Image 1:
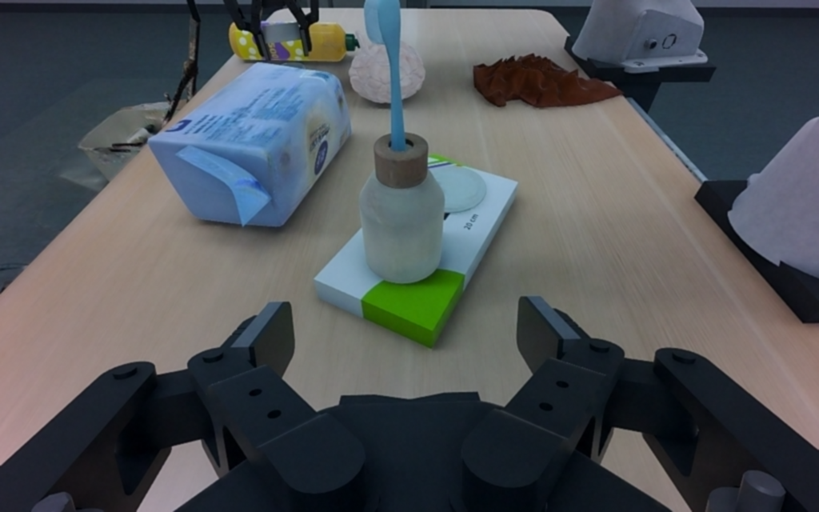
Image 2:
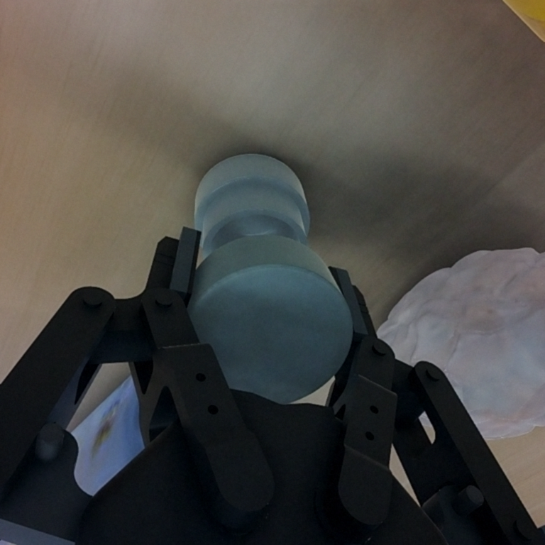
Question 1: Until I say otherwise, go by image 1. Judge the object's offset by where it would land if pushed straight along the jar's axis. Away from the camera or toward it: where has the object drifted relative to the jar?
Away from it
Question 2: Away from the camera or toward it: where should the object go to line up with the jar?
Toward it
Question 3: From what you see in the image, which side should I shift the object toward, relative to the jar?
The right
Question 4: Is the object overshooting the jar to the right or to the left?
left
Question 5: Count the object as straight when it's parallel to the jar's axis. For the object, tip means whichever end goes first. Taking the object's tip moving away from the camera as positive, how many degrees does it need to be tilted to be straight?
14°
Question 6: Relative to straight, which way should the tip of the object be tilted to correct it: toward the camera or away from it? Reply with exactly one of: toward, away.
away
